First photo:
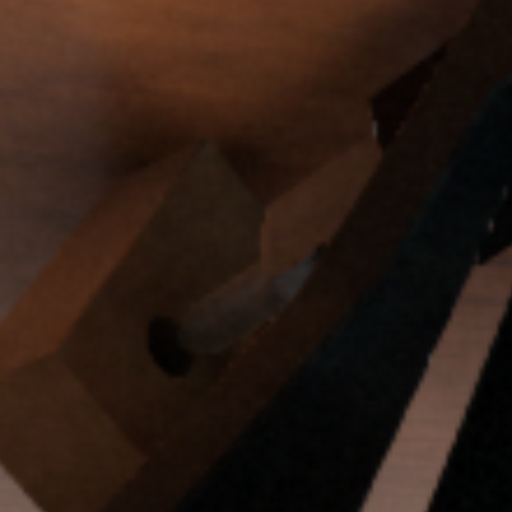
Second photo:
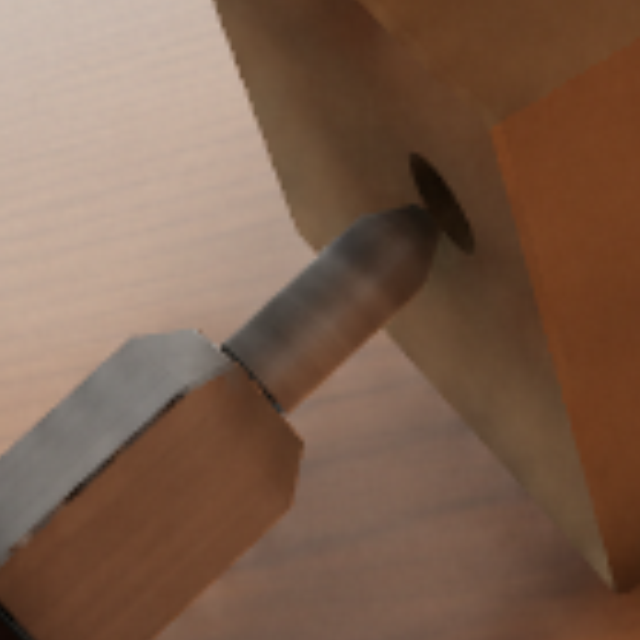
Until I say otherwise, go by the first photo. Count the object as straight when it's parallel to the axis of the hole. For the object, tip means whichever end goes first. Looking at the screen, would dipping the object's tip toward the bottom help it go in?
No
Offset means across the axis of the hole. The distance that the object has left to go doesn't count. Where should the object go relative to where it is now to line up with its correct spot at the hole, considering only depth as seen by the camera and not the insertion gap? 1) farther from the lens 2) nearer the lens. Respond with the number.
2
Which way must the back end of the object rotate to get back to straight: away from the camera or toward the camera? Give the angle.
Toward the camera, 7°
